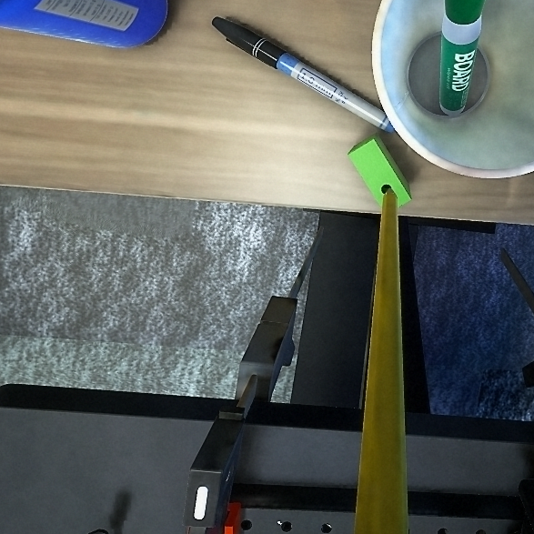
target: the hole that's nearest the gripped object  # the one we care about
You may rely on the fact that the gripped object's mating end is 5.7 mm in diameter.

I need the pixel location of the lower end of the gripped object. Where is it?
[390, 187]

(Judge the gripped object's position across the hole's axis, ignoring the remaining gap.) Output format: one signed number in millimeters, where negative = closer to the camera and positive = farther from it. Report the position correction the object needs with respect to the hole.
6

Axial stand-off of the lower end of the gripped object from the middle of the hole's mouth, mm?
14 mm

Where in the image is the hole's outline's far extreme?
[386, 194]

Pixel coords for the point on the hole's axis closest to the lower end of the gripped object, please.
[385, 197]

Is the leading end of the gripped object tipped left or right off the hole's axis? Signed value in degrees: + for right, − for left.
0

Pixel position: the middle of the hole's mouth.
[386, 189]

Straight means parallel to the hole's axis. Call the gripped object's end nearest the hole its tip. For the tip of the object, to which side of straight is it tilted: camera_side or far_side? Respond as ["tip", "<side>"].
["tip", "camera_side"]

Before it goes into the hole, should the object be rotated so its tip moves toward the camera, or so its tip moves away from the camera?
It should be rotated so its tip moves away from the camera.

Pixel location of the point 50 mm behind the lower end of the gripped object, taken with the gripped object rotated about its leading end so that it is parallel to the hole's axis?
[388, 223]
